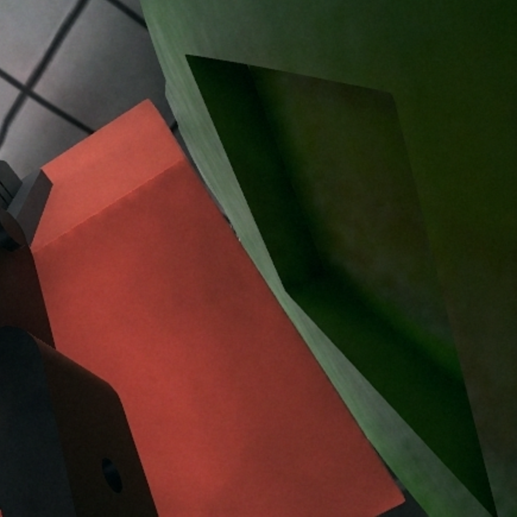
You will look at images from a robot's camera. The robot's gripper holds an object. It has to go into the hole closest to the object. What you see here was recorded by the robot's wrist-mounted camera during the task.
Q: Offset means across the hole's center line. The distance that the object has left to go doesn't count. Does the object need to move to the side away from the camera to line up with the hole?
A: No

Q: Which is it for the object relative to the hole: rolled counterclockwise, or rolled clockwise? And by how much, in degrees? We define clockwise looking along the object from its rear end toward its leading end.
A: Counterclockwise, 5°

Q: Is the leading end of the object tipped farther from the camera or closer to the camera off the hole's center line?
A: Closer

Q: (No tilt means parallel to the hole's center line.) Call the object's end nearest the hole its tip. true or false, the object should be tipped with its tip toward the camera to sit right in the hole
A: false

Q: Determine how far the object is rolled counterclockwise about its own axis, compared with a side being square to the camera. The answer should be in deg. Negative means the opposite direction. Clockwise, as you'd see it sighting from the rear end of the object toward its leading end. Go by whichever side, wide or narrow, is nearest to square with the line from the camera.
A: -28

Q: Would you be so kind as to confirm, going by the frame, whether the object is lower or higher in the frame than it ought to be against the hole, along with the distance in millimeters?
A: Higher, 3.4 mm

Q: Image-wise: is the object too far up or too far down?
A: Too far up

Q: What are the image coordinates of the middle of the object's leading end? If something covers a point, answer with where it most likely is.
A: (251, 254)

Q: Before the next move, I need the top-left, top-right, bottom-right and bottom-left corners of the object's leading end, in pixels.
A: (147, 93), (277, 294), (409, 502), (184, 154)

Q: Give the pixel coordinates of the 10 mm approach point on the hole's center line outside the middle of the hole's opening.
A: (264, 267)

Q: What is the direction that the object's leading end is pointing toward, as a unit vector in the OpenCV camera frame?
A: [0.83, -0.53, -0.17]

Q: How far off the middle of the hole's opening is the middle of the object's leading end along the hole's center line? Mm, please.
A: 10.0 mm

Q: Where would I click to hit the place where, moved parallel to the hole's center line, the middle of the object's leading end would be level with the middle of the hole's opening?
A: (294, 231)

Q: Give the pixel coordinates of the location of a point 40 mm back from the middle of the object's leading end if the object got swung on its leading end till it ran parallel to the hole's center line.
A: (79, 346)

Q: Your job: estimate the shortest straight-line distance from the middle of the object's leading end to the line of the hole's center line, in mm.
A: 7.1 mm
